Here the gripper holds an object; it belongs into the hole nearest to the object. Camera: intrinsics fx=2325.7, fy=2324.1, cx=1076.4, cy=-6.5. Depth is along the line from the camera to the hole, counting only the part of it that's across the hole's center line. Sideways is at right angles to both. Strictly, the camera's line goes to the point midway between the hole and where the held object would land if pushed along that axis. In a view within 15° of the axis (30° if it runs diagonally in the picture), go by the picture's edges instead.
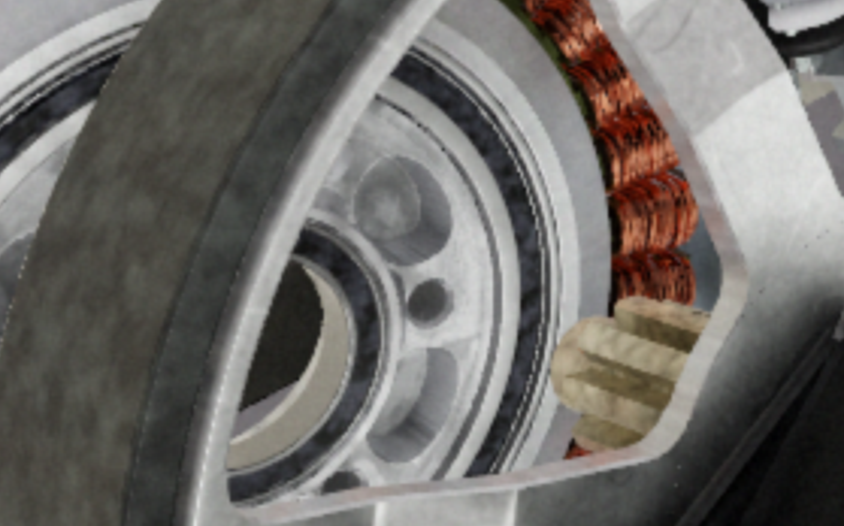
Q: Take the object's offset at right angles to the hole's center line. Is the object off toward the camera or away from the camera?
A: away from the camera
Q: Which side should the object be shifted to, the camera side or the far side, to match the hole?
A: The camera side, 5.8 mm.
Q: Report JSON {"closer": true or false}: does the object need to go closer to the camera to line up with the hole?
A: {"closer": true}
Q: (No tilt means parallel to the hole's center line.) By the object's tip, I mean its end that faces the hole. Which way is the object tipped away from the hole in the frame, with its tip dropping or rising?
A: dropping
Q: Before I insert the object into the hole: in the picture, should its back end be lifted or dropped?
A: Dropped
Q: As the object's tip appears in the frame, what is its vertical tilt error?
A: Tip tilted down
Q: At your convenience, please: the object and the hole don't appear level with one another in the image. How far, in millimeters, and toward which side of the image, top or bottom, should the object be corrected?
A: Toward the bottom, 12.5 mm
